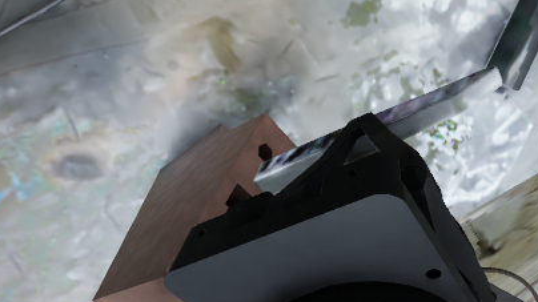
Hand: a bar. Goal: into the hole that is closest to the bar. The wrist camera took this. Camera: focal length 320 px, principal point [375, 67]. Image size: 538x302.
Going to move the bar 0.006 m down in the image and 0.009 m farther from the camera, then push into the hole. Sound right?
No. Tilt the bar's tail end 8° closer to the camera, pivoting on its leading end. Then make that move, and guide it straight in.
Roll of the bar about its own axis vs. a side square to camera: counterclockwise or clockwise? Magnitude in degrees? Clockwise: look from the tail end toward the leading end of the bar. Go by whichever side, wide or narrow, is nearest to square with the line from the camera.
counterclockwise, 34°
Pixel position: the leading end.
[263, 179]
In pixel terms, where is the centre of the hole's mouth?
[239, 200]
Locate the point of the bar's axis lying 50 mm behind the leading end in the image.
[336, 148]
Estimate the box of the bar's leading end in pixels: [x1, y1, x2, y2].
[251, 162, 274, 198]
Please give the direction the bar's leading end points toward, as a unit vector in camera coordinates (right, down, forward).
[-0.89, 0.42, 0.19]
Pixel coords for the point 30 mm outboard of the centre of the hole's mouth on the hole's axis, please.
[274, 186]
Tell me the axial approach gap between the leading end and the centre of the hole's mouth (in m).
0.032 m
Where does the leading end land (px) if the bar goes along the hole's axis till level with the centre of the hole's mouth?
[225, 195]
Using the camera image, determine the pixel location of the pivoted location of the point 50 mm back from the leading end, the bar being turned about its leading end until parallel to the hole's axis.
[331, 151]
